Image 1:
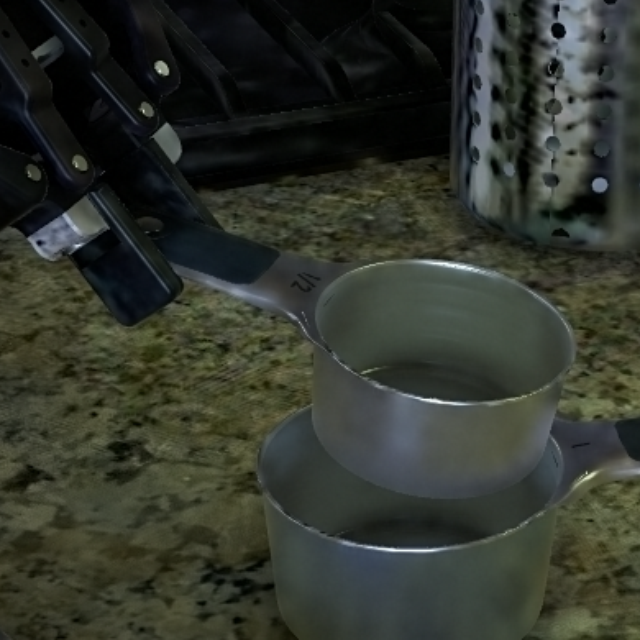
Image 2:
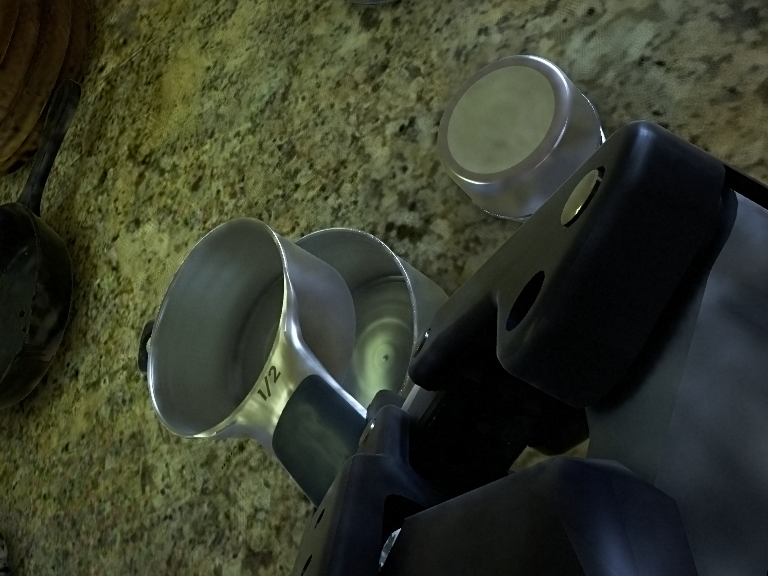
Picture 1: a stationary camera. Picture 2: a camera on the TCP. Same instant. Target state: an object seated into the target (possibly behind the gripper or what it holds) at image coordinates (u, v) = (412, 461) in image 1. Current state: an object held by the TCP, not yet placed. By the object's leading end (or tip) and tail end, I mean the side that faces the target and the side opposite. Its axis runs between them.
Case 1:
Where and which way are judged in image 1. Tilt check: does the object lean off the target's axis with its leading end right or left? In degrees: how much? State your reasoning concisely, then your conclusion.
Leading end at (428, 431)
30 mm back along its center line: (442, 341)
If it were straight, that would be at (429, 337)
The difference has a component of 13.1 px right
At about 3.65 px/mm, that's 13.1 / 3.65 = 3.6 mm
Its tail end leans asin(3.6 / 30) = 7° that way, so its leading end points left
=> 7° left
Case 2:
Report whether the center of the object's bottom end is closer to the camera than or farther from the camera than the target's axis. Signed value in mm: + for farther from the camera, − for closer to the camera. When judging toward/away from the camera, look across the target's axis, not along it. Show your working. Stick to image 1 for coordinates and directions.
Image 1: leading end at (428, 431), target at (412, 461)
Image 2: leading end at (291, 347), target at (315, 339)
Let g be the gap along the axis, d the offset away from image 1's camera, and s the offset to the right in image 1
s ≈ 4.4 mm
In image 1 it looks 8.4 mm out along the axis: 0.85 g + 0.53 d = 8.4
In image 2 it looks 4.9 mm across the axis (down is positive): 1.0 d + 0.05 s = 4.9
Solving: g = 7.0 mm, d = 4.7 mm
=> 4.7
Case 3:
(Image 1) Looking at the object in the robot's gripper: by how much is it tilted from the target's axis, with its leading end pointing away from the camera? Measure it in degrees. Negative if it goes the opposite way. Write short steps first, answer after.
If it were straight, the object would be seen about 59° from end-on
It's seen about 55° from end-on
Its tail end leans 59 - 55 = 4° closer to the camera, so its leading end points farther from the camera
=> 4
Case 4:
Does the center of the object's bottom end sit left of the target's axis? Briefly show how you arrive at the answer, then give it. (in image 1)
Leading end at (428, 431), target at (412, 461)
Gap along the axis ≈ 7.0 mm
Pushed straight in, it lands at (427, 452)
Its miss has a component of 15.8 px right
Scale that way ≈ 3.56 px/mm
Offset = 15.8 / 3.56 = 4.4 mm
=> No
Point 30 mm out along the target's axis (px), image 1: (413, 367)
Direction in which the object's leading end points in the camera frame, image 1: [-0.15, 0.86, 0.49]
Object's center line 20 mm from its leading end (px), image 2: (246, 333)
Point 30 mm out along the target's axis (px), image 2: (256, 324)
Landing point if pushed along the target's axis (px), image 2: (304, 350)
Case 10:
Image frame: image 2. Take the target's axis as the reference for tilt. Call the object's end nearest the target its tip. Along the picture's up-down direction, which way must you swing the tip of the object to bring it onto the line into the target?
Upward
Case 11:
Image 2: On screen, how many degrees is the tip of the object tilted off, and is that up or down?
3°, down
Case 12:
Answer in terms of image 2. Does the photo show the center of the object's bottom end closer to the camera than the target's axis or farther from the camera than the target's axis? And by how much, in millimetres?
4.3 mm farther
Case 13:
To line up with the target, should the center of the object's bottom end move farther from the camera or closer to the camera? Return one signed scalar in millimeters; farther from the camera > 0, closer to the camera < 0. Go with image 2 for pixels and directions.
-4.3
